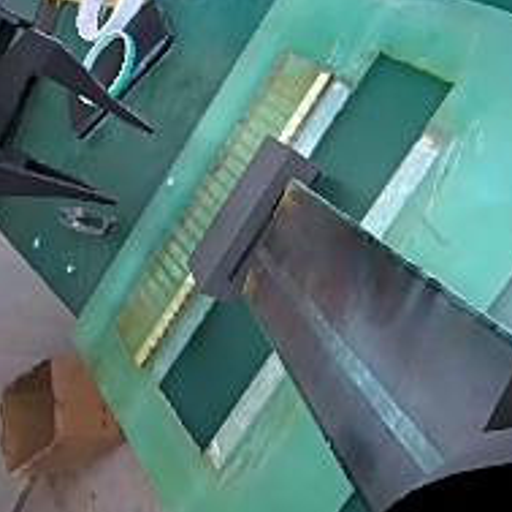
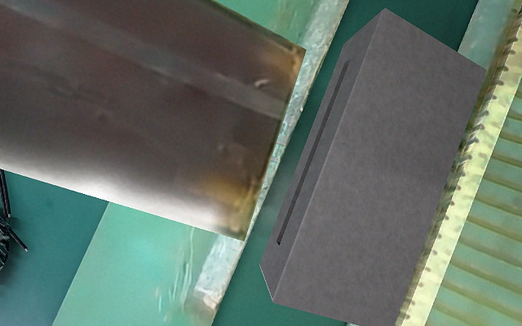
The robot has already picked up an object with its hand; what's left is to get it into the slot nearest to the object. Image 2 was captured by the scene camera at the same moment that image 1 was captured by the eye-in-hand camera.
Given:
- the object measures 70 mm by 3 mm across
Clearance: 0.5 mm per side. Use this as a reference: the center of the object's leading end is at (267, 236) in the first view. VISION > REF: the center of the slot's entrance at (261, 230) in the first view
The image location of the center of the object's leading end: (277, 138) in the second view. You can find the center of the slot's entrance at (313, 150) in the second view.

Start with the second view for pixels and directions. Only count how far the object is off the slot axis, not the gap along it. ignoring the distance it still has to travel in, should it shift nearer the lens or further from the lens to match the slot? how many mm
further from the lens, 2 mm
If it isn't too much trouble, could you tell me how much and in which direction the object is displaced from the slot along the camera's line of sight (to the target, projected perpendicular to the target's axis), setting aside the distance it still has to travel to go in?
2 mm toward the camera
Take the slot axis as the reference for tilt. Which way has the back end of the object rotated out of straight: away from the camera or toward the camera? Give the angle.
Toward the camera, 2°
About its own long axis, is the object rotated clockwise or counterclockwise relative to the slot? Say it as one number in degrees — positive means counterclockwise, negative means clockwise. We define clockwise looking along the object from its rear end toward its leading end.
10
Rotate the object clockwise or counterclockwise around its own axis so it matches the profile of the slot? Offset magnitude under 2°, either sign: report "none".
Clockwise
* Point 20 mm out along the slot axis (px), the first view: (271, 243)
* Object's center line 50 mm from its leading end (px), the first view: (297, 271)
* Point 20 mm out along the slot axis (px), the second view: (262, 129)
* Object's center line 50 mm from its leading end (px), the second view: (123, 72)
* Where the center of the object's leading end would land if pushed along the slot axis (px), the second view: (313, 153)
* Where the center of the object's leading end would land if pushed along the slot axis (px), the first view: (260, 228)
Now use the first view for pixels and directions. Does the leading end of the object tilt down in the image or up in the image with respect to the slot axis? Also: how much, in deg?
Down, 1°
